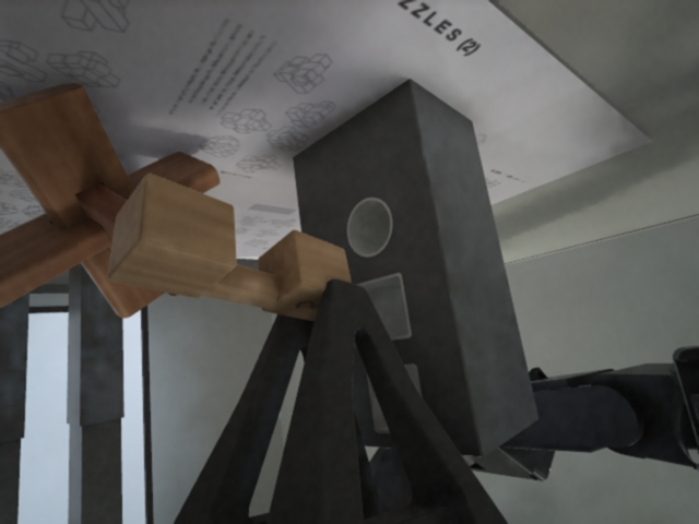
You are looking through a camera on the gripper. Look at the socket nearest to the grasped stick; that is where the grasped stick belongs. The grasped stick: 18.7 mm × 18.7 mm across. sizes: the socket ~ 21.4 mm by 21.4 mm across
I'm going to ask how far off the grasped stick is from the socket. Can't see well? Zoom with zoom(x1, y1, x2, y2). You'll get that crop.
zoom(30, 70, 420, 460)
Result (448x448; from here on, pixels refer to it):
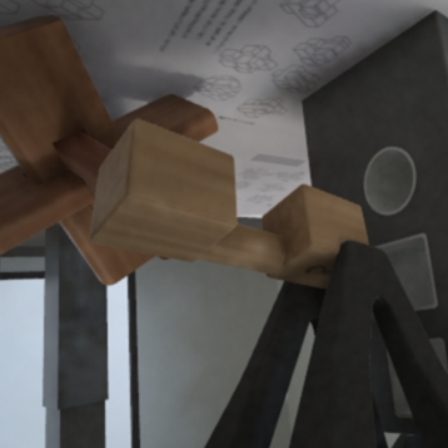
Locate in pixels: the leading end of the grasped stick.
[345, 247]
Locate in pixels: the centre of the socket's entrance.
[403, 275]
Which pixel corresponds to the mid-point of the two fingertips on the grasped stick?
[337, 256]
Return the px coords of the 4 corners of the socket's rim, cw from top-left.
[374, 249], [423, 236], [435, 304], [383, 311]
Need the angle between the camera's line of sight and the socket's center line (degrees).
39.0°
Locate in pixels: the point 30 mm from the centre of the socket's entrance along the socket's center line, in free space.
[335, 278]
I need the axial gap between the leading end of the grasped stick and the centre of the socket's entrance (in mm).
27.1 mm
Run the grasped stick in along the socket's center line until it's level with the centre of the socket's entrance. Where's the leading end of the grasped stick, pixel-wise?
[405, 249]
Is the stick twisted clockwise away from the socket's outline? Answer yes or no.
No
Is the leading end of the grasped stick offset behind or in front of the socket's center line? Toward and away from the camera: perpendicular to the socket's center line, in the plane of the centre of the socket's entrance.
in front
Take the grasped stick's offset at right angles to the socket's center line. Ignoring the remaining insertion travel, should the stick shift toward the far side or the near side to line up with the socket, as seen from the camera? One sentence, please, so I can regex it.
It should shift toward the far side.
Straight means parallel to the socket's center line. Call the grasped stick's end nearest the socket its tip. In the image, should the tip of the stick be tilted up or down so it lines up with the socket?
up
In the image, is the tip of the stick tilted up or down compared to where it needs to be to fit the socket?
down
